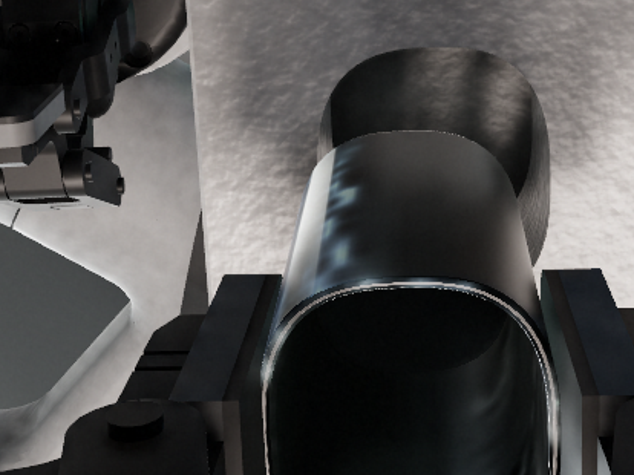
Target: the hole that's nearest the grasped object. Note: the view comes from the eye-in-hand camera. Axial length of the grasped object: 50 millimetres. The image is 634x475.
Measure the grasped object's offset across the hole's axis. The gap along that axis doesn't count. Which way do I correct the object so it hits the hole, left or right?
right
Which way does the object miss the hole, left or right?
left
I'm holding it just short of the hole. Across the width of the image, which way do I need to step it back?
To the right.
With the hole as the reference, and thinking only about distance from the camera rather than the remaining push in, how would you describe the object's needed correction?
Closer to the camera
